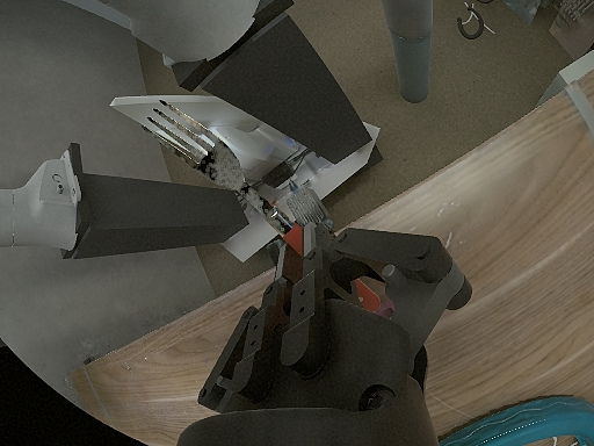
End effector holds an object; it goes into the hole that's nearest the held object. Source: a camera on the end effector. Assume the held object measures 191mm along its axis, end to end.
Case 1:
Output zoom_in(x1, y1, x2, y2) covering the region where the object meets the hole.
zoom_in(320, 240, 440, 360)
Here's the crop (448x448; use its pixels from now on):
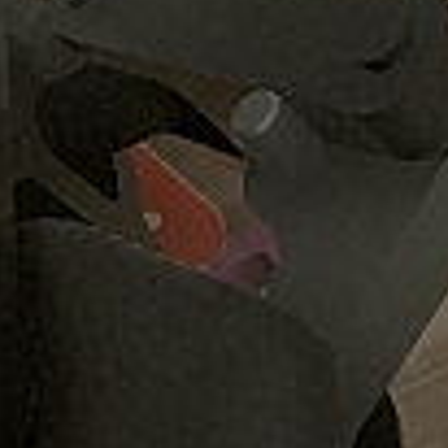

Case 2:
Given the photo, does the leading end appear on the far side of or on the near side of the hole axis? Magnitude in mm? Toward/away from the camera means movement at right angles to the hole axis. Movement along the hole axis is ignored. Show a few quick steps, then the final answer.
Leading end at (203, 258), hole at (235, 287)
Gap along the axis ≈ 11.7 mm
Pushed straight in, it lands at (238, 291)
Its miss has a component of 4.4 px to the near side
Scale that way ≈ 2.96 px/mm
Offset = 4.4 / 2.96 = 1.5 mm
So: near side, 1.5 mm

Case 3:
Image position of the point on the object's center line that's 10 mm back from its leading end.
(173, 231)

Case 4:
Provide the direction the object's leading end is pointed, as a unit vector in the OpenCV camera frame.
[0.71, 0.67, 0.24]

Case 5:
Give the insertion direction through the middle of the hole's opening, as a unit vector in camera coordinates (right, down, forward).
[0.70, 0.69, 0.19]

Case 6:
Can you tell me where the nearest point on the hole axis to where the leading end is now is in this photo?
(201, 255)

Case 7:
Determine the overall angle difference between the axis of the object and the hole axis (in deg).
3 deg
